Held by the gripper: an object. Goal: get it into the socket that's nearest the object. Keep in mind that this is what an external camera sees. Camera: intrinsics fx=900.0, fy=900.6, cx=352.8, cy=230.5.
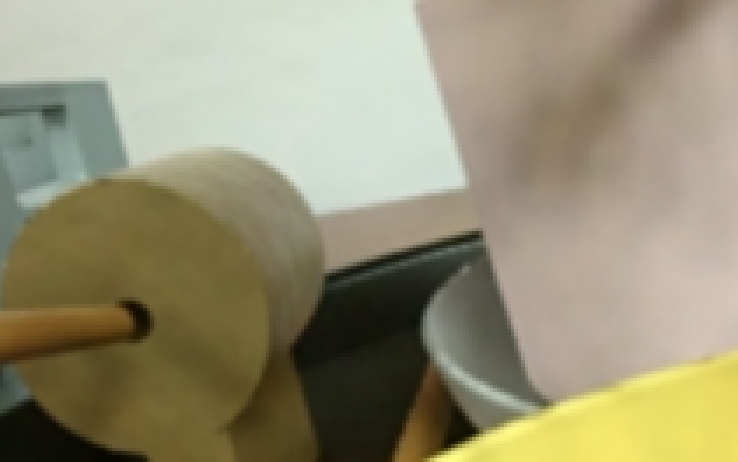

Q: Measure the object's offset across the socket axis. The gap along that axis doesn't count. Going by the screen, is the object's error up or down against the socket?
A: The error is up on the screen.
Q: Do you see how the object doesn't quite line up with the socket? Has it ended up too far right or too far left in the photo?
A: It's ended up too far right.
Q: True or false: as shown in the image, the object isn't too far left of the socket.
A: True
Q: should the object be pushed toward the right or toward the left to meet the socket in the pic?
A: toward the left
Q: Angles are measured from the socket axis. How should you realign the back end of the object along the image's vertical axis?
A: Tilt it down
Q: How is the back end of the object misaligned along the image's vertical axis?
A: Tilted up
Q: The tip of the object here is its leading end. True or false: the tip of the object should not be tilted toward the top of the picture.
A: False
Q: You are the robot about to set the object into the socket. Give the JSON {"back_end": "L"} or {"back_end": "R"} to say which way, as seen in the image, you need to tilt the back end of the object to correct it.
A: {"back_end": "R"}
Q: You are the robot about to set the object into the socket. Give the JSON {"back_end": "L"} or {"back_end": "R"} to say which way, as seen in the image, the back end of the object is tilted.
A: {"back_end": "L"}
